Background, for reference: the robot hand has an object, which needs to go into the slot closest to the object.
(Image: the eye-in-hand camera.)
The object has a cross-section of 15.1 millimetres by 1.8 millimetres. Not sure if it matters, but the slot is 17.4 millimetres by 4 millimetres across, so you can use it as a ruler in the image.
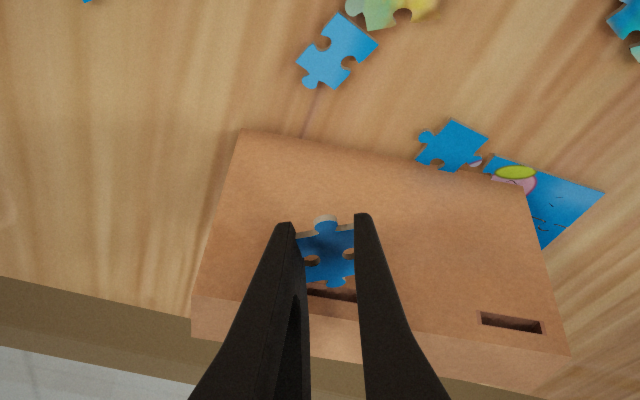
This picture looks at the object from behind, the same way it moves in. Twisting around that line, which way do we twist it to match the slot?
Clockwise.
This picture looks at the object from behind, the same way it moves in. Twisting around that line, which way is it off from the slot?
Counterclockwise.
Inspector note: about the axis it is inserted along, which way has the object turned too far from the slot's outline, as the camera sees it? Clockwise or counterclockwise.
counterclockwise
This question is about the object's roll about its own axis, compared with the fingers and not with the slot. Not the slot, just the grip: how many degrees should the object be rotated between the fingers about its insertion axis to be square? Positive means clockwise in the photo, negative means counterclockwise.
7°
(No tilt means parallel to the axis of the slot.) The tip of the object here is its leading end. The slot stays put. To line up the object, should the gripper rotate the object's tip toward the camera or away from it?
Rotate the tip 10° toward the camera.
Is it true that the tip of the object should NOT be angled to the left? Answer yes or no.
no
